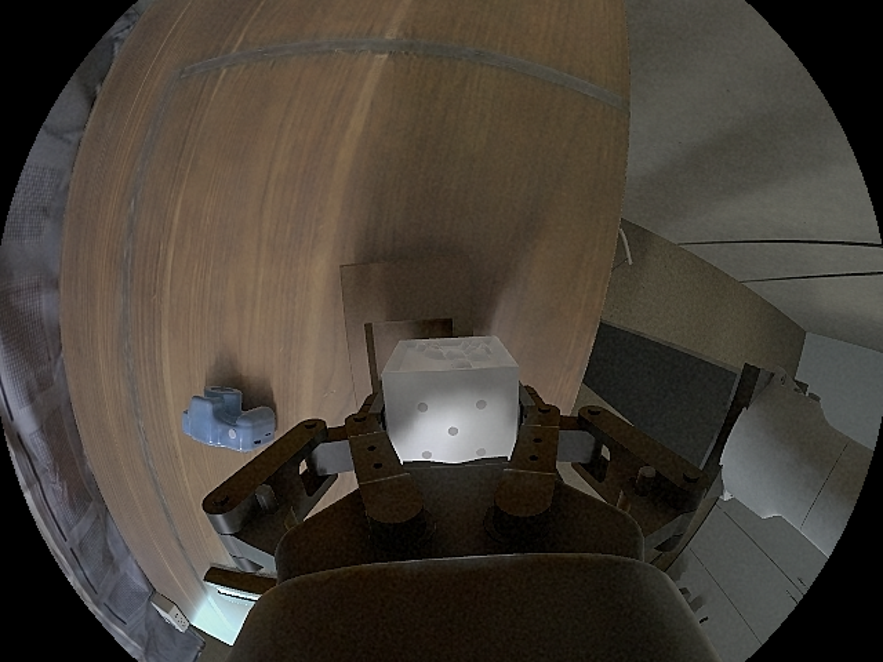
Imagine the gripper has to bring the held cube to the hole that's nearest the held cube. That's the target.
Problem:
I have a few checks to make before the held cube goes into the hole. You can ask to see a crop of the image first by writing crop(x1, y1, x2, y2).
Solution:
crop(330, 220, 620, 510)
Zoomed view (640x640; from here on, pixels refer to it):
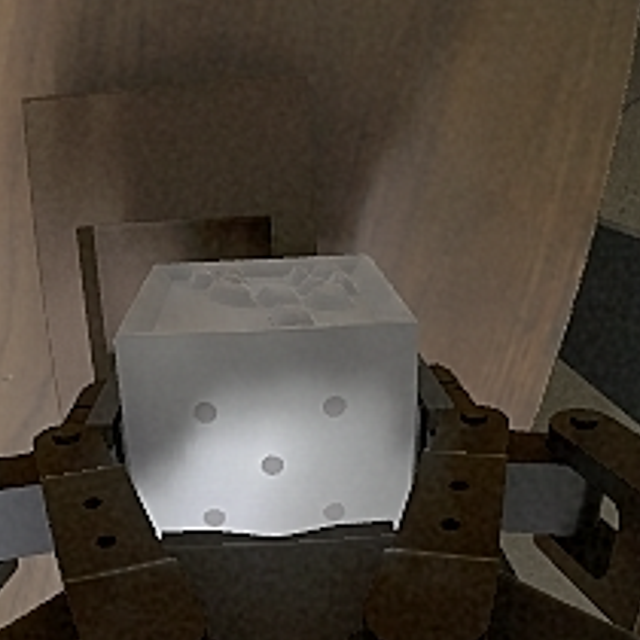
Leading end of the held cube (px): [265, 360]
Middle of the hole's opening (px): [180, 316]
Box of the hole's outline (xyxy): [75, 214, 282, 408]
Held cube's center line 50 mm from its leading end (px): [272, 459]
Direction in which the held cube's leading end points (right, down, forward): [0.00, -0.21, 0.98]
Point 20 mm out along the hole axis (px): [173, 339]
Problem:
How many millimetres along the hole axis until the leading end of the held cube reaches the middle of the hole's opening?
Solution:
Can't tell exactly from this far: roughly 3 to 23 mm. A closer look would settle it.
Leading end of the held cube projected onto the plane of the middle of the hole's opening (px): [263, 335]
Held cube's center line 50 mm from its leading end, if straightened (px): [273, 453]
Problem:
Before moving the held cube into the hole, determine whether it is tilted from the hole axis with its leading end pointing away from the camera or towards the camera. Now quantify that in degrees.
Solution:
Towards, 1.4 deg
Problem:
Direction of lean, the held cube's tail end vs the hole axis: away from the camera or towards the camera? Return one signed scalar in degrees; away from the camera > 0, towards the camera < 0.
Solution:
1.4
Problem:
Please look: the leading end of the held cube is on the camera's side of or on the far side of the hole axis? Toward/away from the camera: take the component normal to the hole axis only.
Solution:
Far side
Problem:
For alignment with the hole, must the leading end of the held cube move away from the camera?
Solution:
No
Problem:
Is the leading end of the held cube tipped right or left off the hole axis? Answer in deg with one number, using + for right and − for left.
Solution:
0.2
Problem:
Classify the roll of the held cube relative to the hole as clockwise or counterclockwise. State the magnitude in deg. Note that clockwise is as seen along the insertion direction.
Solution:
Clockwise, 0.7 deg
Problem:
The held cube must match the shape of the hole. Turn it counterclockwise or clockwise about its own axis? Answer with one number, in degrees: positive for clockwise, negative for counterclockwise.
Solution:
-0.7
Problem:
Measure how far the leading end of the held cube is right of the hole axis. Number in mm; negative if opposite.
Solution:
24
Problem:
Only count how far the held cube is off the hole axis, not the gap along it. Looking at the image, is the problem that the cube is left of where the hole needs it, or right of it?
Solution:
It's right of it.
